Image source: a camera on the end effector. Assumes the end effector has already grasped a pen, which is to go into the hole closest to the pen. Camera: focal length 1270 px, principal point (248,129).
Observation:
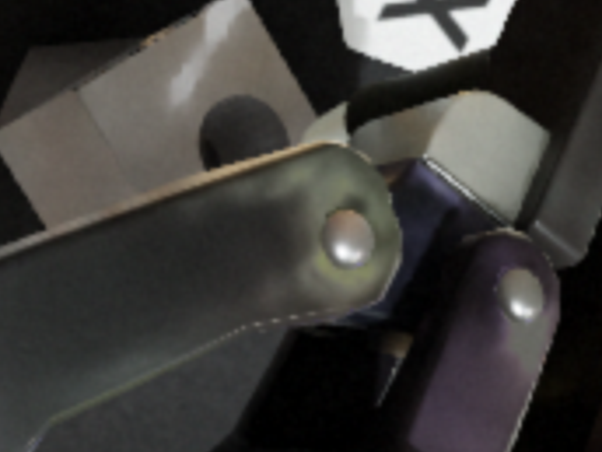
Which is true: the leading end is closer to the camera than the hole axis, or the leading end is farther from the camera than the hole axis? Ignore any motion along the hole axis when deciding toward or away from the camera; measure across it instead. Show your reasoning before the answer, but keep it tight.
Leading end at (311,140), hole at (245,146)
Gap along the axis ≈ 1.9 mm
Pushed straight in, it lands at (305,142)
Its miss has a component of 58.0 px farther from the camera
Scale that way ≈ 5.22 px/mm
Offset = 58.0 / 5.22 = 11.1 mm
Answer: Farther

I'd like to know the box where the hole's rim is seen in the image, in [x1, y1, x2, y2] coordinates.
[198, 94, 290, 199]

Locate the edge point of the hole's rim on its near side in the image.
(201,161)

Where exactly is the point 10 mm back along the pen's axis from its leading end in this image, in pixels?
(346,130)

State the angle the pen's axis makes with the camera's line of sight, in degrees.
34°

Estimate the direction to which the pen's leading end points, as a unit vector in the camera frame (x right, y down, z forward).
[-0.49, 0.16, 0.85]

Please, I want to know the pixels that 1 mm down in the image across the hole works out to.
6.4

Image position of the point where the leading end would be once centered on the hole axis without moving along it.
(251,144)
